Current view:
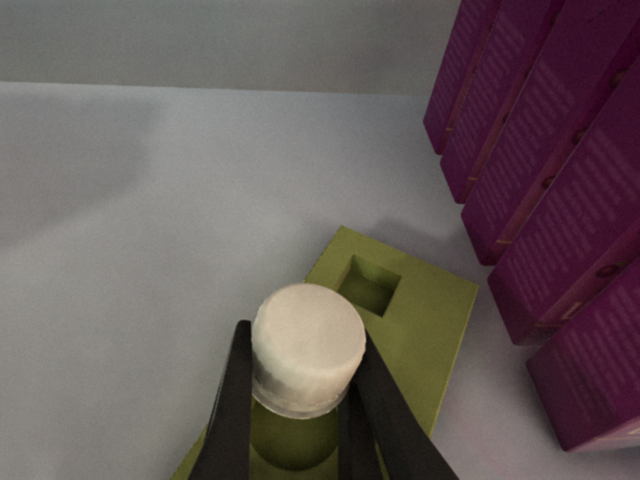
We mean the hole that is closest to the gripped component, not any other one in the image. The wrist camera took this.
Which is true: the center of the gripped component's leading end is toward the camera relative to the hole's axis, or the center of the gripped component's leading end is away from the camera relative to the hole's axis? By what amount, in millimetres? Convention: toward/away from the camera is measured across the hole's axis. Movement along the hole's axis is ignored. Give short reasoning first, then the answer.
Lower end at (296, 364), hole at (295, 415)
Gap along the axis ≈ 30.6 mm
Pushed straight in, it lands at (292, 401)
Its miss has a component of 13.7 px away from the camera
Scale that way ≈ 2.98 px/mm
Offset = 13.7 / 2.98 = 4.6 mm
=> away, 4.6 mm
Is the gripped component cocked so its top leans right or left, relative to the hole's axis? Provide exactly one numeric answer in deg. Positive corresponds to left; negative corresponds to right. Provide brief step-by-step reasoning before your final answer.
Lower end at (296, 364)
20 mm back along its center line: (314, 324)
If it were straight, that would be at (299, 332)
The difference has a component of 13.8 px right
At about 3.86 px/mm, that's 13.8 / 3.86 = 3.6 mm
Its top leans asin(3.6 / 20) = 10° that way, so its lower end points left
=> -10
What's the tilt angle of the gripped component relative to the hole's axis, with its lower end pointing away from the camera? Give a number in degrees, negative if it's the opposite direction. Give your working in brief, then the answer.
If it were straight, the gripped component would be seen about 24° from end-on
It's seen about 34° from end-on
Its top leans 34 - 24 = 10° away from the camera, so its lower end points toward the camera
=> -10
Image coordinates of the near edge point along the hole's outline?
(289, 470)
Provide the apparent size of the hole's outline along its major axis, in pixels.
103 px
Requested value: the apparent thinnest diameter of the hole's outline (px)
99 px
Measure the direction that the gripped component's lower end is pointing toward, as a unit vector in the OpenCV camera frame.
[-0.28, 0.72, 0.64]
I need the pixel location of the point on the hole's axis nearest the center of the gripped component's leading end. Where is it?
(300, 380)
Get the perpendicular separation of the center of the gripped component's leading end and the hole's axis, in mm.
4.9 mm
